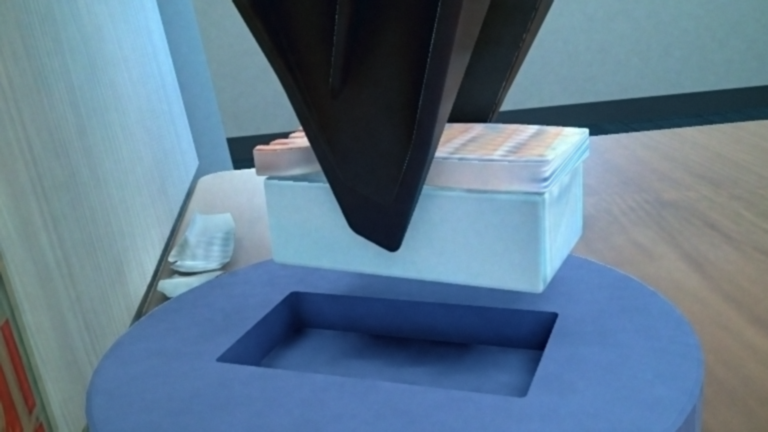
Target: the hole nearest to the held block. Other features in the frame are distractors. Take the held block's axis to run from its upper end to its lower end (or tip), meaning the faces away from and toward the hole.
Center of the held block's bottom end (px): (428, 250)
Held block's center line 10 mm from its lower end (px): (425, 211)
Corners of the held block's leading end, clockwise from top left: (271, 264), (342, 216), (583, 236), (543, 295)
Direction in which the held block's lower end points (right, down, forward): [0.07, 0.95, 0.32]
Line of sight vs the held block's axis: 69°
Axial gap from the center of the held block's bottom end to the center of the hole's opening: 0.0141 m
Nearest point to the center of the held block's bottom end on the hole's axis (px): (386, 280)
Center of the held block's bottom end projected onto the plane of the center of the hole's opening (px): (431, 303)
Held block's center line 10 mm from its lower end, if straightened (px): (425, 211)

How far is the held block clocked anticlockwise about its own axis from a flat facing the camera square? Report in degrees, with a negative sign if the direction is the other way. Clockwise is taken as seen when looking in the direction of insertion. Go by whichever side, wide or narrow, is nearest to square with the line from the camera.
-24

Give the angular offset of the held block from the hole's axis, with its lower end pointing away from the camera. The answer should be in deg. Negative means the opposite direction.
0

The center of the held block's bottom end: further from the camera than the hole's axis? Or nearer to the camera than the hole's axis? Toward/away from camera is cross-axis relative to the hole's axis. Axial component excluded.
Further

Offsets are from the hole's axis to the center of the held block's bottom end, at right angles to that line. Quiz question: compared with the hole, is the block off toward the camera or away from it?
Away from it

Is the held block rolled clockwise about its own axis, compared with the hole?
Yes

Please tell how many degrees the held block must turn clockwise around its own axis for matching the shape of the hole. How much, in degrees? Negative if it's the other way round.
-5

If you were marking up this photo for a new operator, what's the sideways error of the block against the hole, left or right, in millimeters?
Right, 10.3 mm

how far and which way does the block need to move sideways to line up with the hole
10.3 mm left

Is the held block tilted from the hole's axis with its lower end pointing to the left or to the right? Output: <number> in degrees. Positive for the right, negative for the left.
0

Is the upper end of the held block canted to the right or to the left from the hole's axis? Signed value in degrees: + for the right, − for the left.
0
